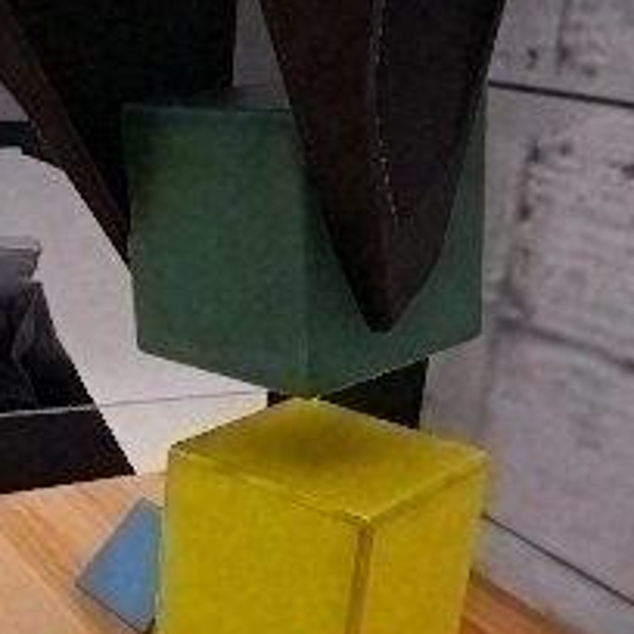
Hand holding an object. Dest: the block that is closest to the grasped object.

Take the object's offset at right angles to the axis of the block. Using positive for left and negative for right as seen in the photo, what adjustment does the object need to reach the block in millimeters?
-4.3 mm

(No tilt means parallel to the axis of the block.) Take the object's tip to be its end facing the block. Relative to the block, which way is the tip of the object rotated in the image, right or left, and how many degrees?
Right, 8 degrees

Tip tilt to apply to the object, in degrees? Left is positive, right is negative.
+8°
